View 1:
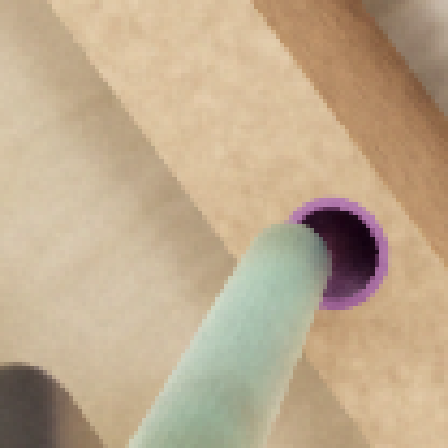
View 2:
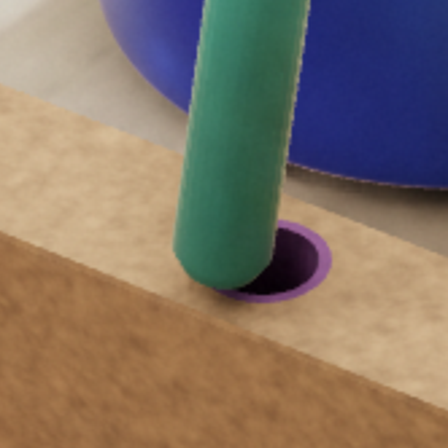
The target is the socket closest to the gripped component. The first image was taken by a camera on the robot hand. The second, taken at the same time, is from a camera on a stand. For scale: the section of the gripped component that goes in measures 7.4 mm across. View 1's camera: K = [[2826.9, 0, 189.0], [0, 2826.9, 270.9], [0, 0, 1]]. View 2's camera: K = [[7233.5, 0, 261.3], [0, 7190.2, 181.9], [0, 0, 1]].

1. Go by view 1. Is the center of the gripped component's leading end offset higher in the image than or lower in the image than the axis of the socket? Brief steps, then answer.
Leading end at (289, 261), socket at (332, 253)
Gap along the axis ≈ 1.0 mm
Pushed straight in, it lands at (292, 260)
Its miss has a component of 7.8 px toward the bottom of the picture
Scale that way ≈ 11.41 px/mm
Offset = 7.8 / 11.41 = 0.7 mm
So: Lower
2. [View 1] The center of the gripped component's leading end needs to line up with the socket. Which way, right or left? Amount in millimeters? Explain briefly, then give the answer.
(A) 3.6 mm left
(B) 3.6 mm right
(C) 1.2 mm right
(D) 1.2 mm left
Leading end at (289, 261), socket at (332, 253)
Gap along the axis ≈ 1.0 mm
Pushed straight in, it lands at (292, 260)
Its miss has a component of 40.7 px left
Scale that way ≈ 11.3 px/mm
Offset = 40.7 / 11.3 = 3.6 mm
So: B
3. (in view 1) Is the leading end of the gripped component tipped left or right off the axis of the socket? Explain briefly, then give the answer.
Leading end at (289, 261)
50 mm back along its center line: (236, 368)
If it were straight, that would be at (131, 366)
The difference has a component of 102.5 px right
At about 13.96 px/mm, that's 102.5 / 13.96 = 7.3 mm
Its back end leans asin(7.3 / 50) = 8° that way, so its leading end points left
So: Left
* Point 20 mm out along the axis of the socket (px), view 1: (281, 289)
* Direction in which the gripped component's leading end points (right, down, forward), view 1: [0.11, -0.15, 0.98]
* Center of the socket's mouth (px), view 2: (263, 260)
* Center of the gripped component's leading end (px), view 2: (219, 266)
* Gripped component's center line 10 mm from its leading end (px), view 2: (235, 155)
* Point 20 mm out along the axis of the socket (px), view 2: (257, 42)
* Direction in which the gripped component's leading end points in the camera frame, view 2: [-0.12, 0.81, 0.57]
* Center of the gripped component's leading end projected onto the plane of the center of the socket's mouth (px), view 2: (220, 276)
